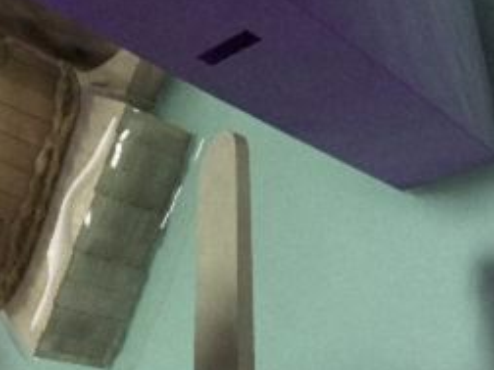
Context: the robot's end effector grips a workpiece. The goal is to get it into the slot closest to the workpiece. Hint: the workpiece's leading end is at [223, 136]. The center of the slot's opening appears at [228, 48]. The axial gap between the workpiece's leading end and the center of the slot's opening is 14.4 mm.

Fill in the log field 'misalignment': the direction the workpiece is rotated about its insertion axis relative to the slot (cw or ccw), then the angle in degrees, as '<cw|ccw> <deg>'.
ccw 13
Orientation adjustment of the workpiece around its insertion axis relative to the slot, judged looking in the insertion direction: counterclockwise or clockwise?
clockwise
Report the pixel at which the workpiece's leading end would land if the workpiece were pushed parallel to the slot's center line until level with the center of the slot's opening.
[229, 48]
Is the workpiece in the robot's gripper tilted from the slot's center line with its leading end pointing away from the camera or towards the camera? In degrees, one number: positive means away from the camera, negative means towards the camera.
9
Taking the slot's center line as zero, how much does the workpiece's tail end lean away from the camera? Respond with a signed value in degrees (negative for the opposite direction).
-9
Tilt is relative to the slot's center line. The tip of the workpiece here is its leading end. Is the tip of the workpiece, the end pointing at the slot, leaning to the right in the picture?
No
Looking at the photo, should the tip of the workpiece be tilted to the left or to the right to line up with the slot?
To the right.
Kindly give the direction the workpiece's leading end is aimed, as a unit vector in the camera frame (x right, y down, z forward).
[-0.02, -0.73, 0.68]
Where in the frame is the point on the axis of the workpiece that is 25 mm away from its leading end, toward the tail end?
[222, 316]
